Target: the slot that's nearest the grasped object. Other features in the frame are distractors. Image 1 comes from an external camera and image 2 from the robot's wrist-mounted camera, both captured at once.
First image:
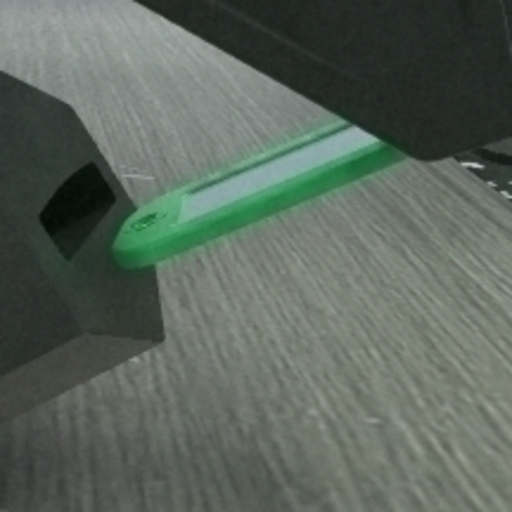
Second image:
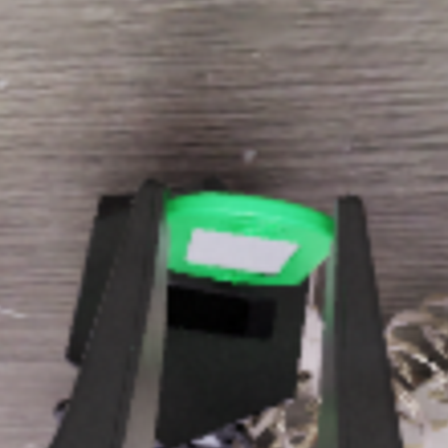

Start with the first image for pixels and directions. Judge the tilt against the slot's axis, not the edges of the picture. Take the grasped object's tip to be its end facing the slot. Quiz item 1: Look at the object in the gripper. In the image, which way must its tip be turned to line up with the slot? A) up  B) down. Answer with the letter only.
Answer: B
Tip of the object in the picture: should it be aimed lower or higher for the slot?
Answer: lower
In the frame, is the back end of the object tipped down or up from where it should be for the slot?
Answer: down
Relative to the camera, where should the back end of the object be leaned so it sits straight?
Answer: Toward the camera
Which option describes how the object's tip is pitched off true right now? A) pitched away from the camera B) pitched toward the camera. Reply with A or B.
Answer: B
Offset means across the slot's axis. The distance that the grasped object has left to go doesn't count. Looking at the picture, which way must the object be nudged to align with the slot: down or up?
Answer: Up
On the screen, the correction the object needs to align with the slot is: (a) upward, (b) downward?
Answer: (a) upward
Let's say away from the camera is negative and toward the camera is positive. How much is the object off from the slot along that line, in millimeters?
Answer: +3.0 mm
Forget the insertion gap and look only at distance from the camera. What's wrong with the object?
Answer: Too close to the camera.
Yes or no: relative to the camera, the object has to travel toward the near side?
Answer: No
